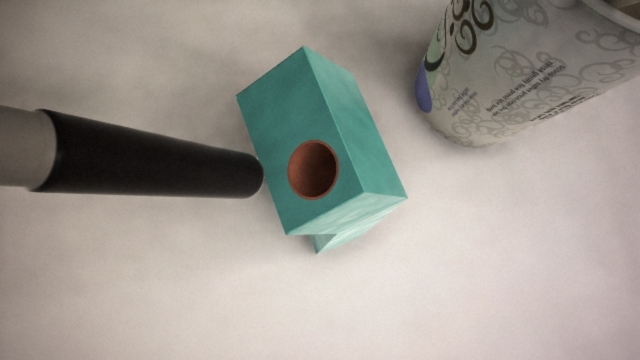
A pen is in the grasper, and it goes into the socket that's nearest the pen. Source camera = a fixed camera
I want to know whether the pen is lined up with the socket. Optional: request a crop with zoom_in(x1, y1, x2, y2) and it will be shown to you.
zoom_in(70, 30, 400, 360)
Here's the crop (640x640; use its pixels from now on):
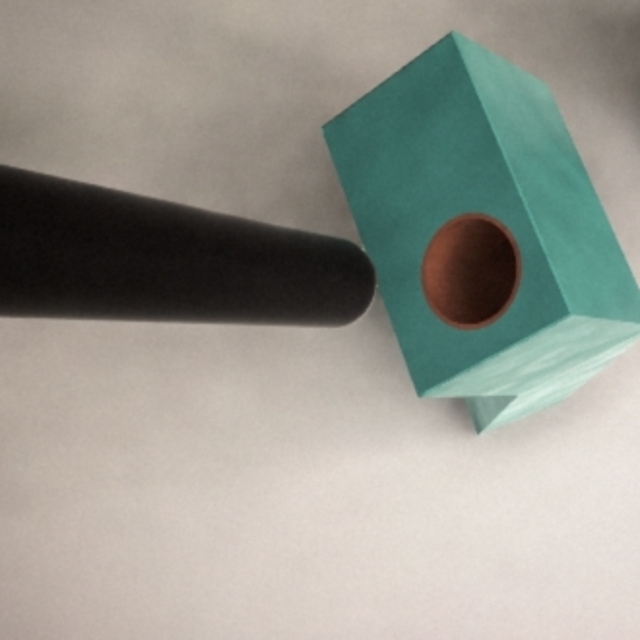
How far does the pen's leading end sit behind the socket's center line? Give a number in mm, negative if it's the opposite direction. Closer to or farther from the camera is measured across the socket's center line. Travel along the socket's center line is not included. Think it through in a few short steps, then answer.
Leading end at [350, 285], socket at [469, 271]
Gap along the axis ≈ 28.3 mm
Pushed straight in, it lands at [470, 301]
Its miss has a component of 5.5 px toward the viewer
Scale that way ≈ 5.69 px/mm
Offset = 5.5 / 5.69 = 1.0 mm
Final answer: -1.0
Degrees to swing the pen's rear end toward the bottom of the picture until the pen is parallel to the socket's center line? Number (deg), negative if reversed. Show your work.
Leading end at [350, 285]
30 mm back along its center line: [157, 261]
If it were straight, that would be at [155, 259]
The difference has a component of 2.0 px toward the bottom of the picture
At about 10.35 px/mm, that's 2.0 / 10.35 = 0.2 mm
Its rear end leans asin(0.2 / 30) = 0° that way
Final answer: 0
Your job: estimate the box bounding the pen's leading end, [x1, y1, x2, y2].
[319, 245, 383, 325]
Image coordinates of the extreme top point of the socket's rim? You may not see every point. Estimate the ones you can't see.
[478, 218]
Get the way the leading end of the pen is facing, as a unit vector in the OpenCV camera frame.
[0.50, 0.07, 0.86]
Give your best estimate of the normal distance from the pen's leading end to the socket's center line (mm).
4.5
